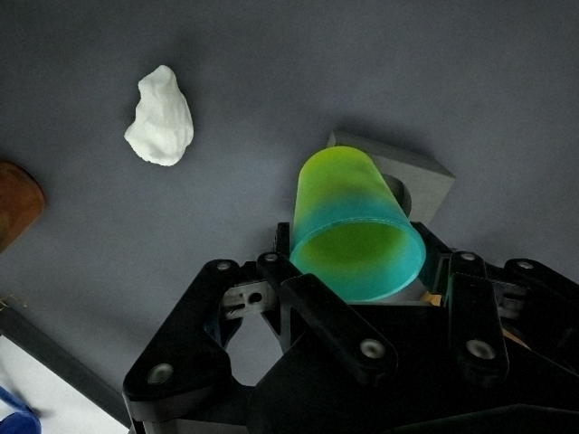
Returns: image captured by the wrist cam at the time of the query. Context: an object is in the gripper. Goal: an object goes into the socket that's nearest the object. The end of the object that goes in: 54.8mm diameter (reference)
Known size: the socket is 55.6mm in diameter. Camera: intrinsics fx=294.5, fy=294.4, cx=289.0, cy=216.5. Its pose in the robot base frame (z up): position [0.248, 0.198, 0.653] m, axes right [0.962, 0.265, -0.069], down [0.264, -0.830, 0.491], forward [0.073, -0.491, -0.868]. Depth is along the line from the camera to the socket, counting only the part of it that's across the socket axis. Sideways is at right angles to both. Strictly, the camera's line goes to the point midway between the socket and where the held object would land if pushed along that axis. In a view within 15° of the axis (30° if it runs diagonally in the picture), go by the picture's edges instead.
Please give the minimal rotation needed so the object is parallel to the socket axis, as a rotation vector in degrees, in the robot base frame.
[-11, -7, 0]

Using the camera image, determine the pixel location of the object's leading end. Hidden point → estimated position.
x=336, y=178

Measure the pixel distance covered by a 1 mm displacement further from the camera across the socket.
1.2

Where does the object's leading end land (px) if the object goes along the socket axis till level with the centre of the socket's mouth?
x=336, y=175

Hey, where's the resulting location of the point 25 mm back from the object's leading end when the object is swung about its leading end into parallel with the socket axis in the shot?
x=339, y=194

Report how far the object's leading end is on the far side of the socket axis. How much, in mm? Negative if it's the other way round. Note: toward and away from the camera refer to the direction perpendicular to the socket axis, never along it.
-34

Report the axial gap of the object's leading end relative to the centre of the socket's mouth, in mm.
7 mm

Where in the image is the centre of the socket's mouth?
x=372, y=208

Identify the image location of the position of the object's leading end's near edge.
x=326, y=147

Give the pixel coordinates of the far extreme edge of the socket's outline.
x=380, y=238

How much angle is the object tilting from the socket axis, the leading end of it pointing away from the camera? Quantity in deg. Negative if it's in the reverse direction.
-13

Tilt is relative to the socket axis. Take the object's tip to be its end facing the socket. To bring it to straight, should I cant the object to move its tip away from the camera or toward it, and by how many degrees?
Tip away from the camera, 13°

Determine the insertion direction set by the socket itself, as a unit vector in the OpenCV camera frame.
[0.07, -0.49, 0.87]

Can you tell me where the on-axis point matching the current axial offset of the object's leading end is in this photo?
x=373, y=213

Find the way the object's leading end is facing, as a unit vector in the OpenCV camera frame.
[0.00, -0.67, 0.74]

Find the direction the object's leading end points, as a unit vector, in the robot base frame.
[-0.13, 0.19, -0.97]

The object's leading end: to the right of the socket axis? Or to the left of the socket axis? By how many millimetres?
left, 18 mm

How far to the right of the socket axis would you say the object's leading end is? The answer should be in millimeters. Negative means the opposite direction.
-18
